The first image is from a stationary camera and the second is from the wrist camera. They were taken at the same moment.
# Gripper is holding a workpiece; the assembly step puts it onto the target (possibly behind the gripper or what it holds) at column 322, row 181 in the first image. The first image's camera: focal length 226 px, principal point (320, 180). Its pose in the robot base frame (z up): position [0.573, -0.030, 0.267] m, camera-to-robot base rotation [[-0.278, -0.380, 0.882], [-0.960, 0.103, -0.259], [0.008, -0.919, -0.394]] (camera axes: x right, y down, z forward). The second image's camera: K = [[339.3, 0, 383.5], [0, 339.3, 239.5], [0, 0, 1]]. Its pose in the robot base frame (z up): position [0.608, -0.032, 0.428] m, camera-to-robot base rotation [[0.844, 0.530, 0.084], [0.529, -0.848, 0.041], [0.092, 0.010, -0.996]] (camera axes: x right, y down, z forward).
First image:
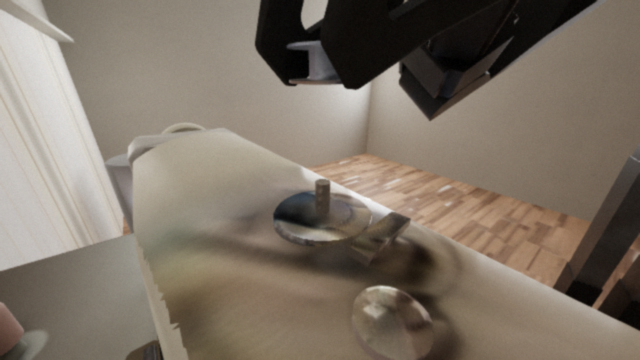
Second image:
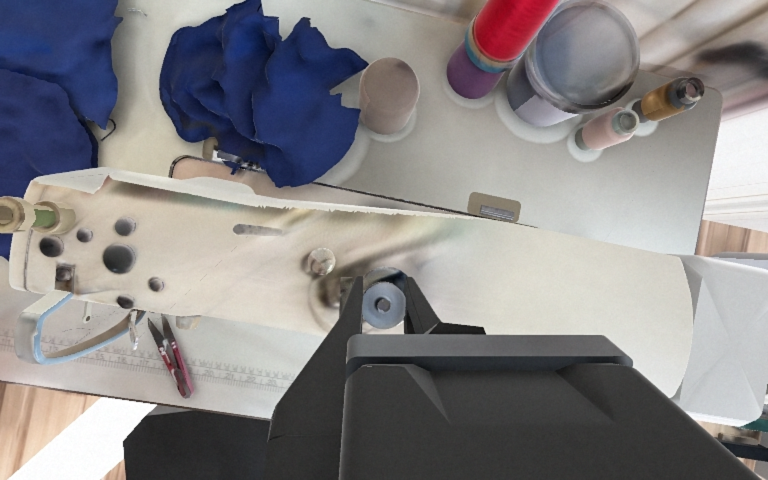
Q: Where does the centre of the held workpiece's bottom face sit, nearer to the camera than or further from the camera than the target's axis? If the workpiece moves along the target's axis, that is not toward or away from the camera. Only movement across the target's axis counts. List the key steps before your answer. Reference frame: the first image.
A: The first image: leading end at (327, 82), target at (322, 181)
The second image: leading end at (382, 303), target at (387, 301)
Let g be the gap along the axis, d the offset away from the first image's camera, and s the offset to the right in the first image
s ≈ 1.1 mm
In the first image it looks 27.2 mm out along the axis: 0.92 g + 0.4 d = 27.2
In the second image it looks -0.3 mm out along the axis: 0.21 g + 0.96 d + 0.2 s = -0.3
Solving: g = 32.9 mm, d = -7.7 mm
Final answer: Nearer
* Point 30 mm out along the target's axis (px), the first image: (324, 93)
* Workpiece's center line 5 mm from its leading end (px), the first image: (327, 61)
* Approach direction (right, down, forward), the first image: [-0.01, 0.92, 0.39]
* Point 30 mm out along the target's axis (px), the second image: (394, 313)
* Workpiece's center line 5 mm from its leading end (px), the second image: (383, 305)
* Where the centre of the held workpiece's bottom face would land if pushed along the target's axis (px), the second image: (377, 292)
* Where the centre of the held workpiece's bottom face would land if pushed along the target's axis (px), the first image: (325, 191)
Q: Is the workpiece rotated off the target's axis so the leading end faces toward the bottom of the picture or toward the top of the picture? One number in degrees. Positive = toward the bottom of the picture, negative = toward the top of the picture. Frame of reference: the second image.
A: +3
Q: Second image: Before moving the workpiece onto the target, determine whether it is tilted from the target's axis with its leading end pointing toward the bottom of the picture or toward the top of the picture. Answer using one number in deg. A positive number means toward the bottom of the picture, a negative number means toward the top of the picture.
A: +3
